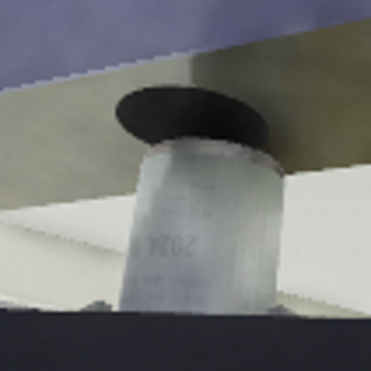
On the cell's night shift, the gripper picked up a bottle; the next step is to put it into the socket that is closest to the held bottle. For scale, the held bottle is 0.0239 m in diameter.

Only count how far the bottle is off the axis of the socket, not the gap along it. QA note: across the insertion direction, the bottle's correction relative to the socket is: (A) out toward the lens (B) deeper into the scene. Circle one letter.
A
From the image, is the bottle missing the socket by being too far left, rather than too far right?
No
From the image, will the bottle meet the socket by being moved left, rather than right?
Yes
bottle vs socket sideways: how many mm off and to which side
4.7 mm, right
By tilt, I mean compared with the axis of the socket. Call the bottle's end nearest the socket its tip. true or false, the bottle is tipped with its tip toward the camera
true
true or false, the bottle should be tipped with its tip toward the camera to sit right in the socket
false
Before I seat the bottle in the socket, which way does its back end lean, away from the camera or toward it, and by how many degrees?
Away from the camera, by 6 degrees.
